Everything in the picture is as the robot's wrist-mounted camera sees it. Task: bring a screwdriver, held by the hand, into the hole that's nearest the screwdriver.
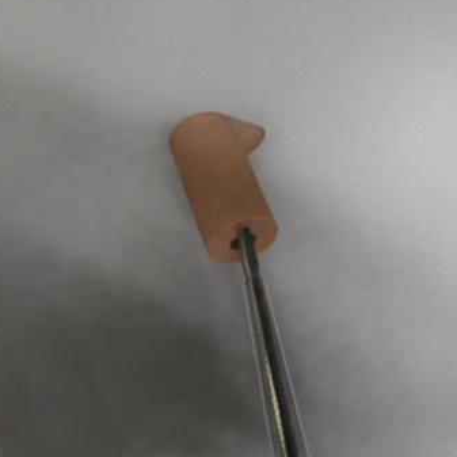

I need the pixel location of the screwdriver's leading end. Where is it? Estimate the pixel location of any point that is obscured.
[242, 229]
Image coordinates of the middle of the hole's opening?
[243, 241]
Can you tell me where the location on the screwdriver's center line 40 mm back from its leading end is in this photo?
[280, 405]
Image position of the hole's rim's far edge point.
[245, 248]
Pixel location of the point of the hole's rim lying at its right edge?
[256, 236]
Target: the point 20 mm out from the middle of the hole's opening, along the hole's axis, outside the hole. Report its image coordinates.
[273, 319]
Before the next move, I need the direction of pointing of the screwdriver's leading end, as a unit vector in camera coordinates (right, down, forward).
[-0.19, -0.89, 0.41]
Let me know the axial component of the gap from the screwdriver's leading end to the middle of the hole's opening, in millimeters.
2 mm
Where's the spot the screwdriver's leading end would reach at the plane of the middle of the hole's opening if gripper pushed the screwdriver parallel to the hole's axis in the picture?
[240, 223]
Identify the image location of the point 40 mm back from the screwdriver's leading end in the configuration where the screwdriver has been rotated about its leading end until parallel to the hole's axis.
[312, 404]
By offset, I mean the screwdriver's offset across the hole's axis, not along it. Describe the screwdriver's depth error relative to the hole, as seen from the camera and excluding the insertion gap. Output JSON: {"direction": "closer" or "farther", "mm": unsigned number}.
{"direction": "closer", "mm": 8}
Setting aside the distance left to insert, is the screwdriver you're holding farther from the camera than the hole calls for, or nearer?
Nearer
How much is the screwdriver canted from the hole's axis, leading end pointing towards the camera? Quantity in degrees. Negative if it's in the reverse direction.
-8
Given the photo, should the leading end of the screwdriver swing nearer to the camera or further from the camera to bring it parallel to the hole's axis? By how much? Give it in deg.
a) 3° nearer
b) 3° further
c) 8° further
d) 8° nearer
d
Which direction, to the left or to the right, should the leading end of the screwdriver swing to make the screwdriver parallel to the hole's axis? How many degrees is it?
Left, 7°
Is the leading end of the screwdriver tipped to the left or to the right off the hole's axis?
Right
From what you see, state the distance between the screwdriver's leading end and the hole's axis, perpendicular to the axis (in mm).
8 mm
